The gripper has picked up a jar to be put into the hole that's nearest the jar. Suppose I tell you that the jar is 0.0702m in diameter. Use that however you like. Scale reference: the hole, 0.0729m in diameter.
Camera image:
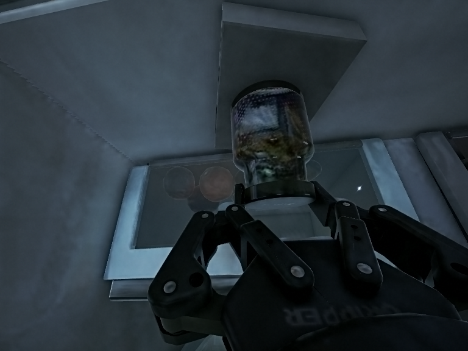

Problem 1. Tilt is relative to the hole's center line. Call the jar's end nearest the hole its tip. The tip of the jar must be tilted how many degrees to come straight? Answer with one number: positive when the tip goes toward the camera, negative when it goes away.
-7°
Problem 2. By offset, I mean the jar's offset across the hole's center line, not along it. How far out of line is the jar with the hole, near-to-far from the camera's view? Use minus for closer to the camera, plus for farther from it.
-5 mm
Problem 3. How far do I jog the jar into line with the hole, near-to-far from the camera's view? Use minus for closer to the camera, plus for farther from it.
+5 mm
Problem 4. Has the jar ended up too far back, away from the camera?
No
